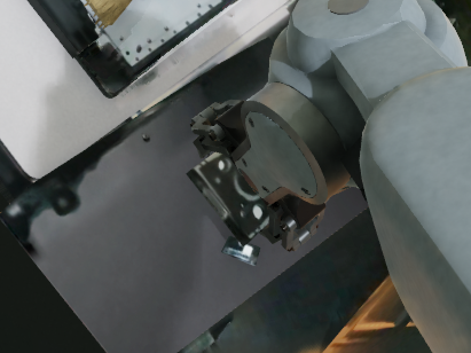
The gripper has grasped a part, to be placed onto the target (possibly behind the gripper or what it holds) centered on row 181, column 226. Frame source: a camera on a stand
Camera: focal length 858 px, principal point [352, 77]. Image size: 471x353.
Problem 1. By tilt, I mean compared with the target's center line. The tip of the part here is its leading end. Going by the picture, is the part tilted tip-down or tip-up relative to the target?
tip-down

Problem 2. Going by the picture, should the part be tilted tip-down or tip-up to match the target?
tip-up

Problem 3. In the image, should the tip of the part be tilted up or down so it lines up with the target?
up

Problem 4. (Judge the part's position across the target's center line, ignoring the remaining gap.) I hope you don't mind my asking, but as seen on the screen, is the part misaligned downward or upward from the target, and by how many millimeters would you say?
Downward, 6.1 mm

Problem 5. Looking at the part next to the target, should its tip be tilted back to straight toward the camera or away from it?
Its tip should be tilted back away from the camera.

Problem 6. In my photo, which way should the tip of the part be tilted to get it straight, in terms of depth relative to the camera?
Away from the camera

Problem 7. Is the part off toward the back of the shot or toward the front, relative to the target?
Toward the back

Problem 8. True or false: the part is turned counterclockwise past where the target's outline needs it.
True

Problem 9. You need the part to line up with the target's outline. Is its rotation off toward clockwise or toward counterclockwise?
It's off toward counterclockwise.

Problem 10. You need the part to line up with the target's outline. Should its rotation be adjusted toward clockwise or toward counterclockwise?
It should be adjusted toward clockwise.
